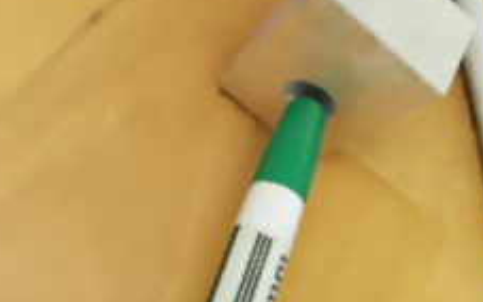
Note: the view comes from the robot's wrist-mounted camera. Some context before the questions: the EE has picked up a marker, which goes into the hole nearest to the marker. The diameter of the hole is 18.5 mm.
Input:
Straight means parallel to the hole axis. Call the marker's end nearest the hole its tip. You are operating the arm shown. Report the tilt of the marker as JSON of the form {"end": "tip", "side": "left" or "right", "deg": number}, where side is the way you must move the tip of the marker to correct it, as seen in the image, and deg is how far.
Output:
{"end": "tip", "side": "right", "deg": 8}
